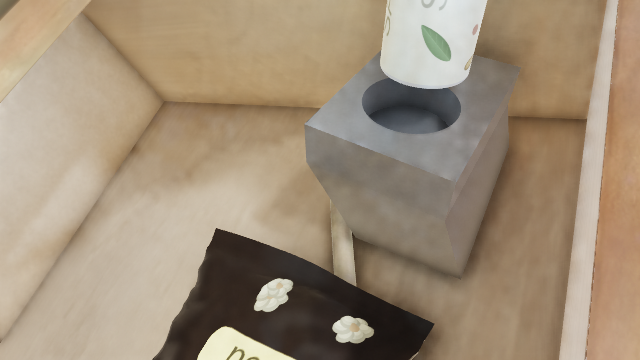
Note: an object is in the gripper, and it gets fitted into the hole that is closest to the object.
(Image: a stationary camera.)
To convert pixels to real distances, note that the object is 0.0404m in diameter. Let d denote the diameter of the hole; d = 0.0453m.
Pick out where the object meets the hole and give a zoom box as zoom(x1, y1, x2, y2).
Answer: zoom(270, 0, 510, 240)
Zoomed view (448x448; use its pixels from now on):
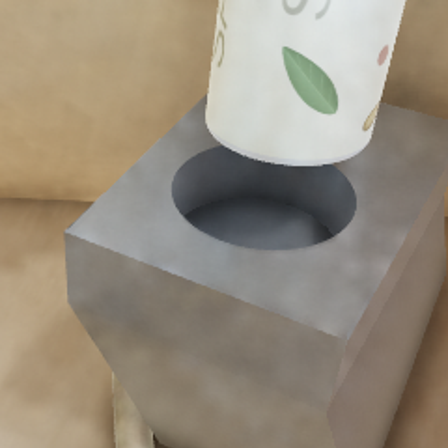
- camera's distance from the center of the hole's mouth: 20.6 cm
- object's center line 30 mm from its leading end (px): [308, 7]

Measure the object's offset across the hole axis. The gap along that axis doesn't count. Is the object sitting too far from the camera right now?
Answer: Yes

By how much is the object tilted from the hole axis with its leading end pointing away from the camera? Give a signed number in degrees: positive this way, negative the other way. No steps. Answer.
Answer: -7

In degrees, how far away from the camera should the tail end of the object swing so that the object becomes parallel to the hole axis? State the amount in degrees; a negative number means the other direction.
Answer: -7
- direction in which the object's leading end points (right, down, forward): [-0.02, 0.77, 0.63]
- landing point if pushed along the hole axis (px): [279, 164]
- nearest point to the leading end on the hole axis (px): [268, 158]
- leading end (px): [285, 131]
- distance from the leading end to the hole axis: 13.5 mm
